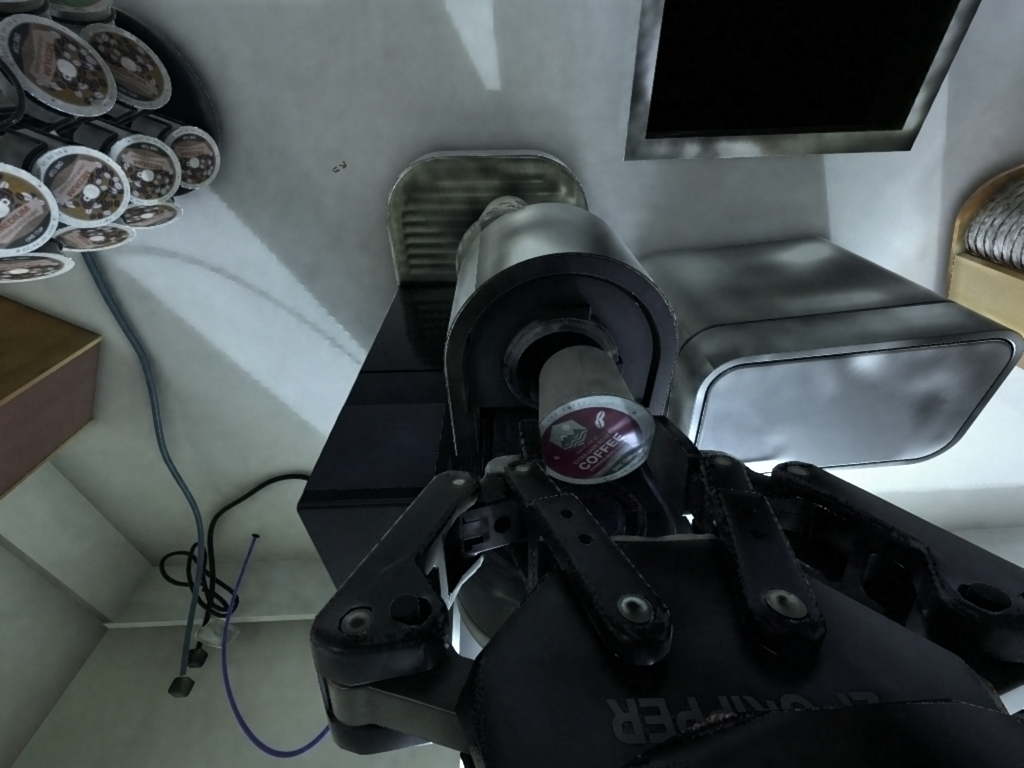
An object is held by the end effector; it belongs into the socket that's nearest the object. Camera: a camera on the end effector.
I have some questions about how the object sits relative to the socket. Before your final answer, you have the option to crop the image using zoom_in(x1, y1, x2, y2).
zoom_in(470, 280, 670, 480)
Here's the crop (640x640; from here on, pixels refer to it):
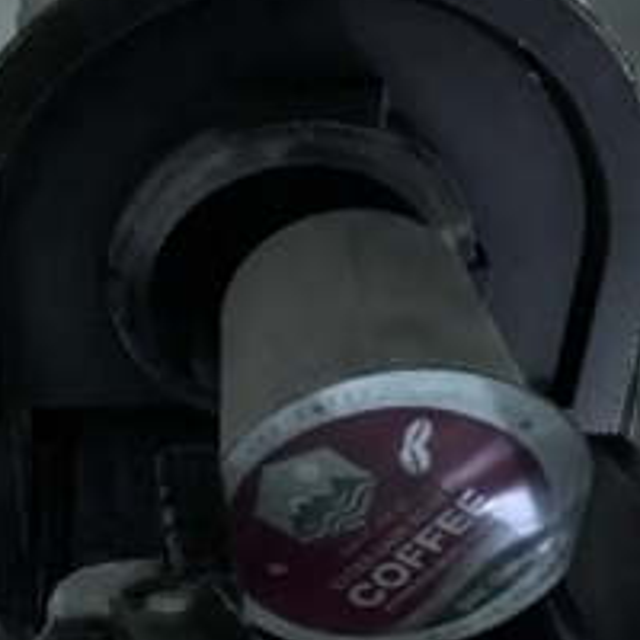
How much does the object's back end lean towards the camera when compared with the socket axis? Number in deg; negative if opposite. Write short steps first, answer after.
Leading end at (344, 311)
30 mm back along its center line: (377, 445)
If it were straight, that would be at (380, 441)
The difference has a component of 2.6 px farther from the camera
At about 5.58 px/mm, that's 2.6 / 5.58 = 0.5 mm
Its back end leans asin(0.5 / 30) = 1° that way, so its leading end points closer to the camera
So: -1
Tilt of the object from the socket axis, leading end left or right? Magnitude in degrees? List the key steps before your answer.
Leading end at (344, 311)
30 mm back along its center line: (377, 445)
If it were straight, that would be at (380, 441)
The difference has a component of 3.8 px left
At about 7.61 px/mm, that's 3.8 / 7.61 = 0.5 mm
Its back end leans asin(0.5 / 30) = 1° that way, so its leading end points right
So: right, 1 deg
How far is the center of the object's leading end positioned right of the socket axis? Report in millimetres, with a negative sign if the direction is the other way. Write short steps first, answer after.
Leading end at (344, 311), socket at (294, 294)
Gap along the axis ≈ 7.6 mm
Pushed straight in, it lands at (336, 283)
Its miss has a component of 43.9 px right
Scale that way ≈ 6.47 px/mm
Offset = 43.9 / 6.47 = 6.8 mm
So: +6.8
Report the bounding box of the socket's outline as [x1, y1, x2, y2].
[150, 165, 439, 405]
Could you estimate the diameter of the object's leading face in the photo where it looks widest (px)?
249 px
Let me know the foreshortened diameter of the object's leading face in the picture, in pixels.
195 px
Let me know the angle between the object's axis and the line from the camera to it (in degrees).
38 deg
